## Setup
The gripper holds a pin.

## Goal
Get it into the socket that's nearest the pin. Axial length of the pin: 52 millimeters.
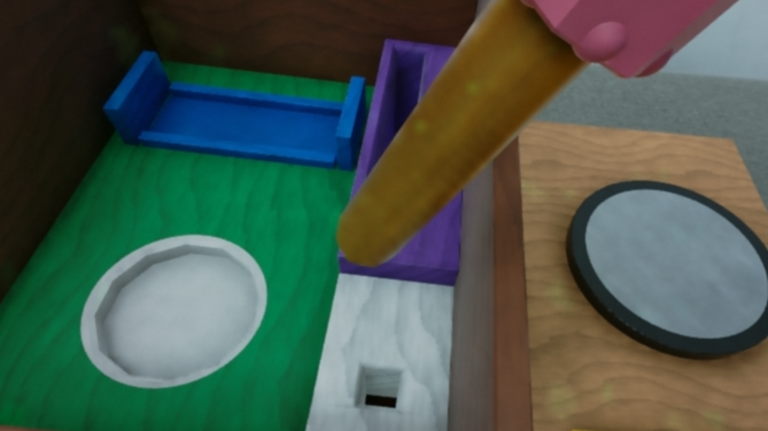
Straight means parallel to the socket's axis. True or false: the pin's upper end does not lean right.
false
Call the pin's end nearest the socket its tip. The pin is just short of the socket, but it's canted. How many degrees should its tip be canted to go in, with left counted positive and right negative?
-24°
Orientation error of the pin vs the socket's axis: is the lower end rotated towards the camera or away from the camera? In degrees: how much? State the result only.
7° away
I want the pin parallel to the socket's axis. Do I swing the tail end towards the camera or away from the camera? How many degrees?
7° away
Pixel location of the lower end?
(355, 251)
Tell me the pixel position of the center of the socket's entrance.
(380, 386)
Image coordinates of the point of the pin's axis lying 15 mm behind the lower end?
(430, 162)
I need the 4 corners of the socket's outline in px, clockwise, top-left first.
(361, 363), (404, 368), (400, 410), (355, 405)
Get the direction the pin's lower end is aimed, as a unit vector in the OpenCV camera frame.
[-0.48, 0.38, 0.79]
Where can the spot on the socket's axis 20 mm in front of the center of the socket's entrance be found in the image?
(382, 341)
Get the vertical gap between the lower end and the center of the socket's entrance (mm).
42.9
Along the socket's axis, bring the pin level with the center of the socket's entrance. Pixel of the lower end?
(363, 387)
